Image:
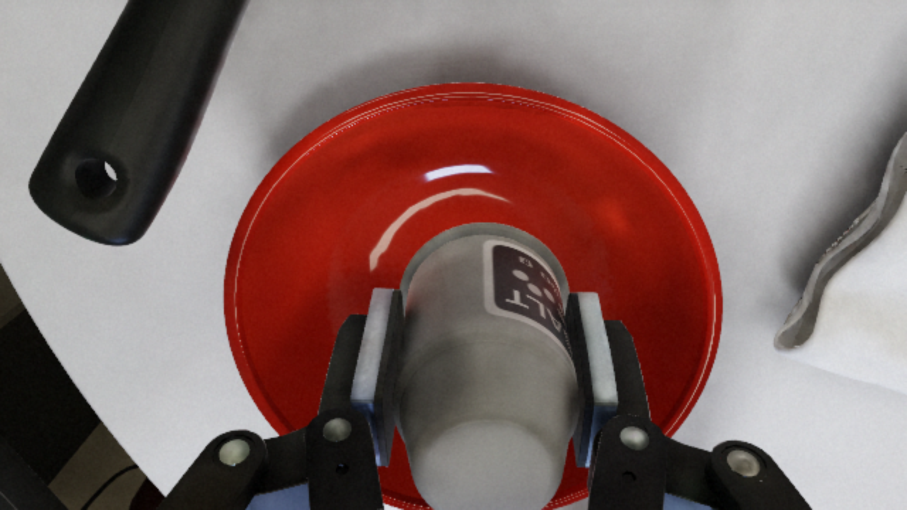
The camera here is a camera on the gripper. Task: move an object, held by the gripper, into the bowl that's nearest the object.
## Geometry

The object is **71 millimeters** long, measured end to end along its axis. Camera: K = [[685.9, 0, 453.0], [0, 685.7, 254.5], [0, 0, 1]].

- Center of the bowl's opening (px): x=469, y=333
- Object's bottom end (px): x=483, y=298
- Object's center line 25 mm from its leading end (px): x=484, y=345
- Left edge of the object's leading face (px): x=400, y=296
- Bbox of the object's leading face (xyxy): [400, 220, 567, 369]
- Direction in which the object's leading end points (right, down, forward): [0.03, -0.40, 0.92]
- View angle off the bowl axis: 30 degrees
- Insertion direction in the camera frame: [0.04, -0.40, 0.91]
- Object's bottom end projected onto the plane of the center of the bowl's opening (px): x=483, y=261
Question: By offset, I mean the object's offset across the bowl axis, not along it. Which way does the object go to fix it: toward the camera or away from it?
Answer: Away from the camera, 26.2 mm.
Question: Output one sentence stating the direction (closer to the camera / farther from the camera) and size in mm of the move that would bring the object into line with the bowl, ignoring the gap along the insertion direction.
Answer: Move it 26.2 mm farther from the camera.
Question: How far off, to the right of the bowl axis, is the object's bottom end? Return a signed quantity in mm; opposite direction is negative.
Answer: 4.1
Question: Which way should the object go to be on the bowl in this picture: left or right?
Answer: left
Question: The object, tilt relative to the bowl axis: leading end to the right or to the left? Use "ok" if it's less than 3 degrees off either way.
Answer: ok
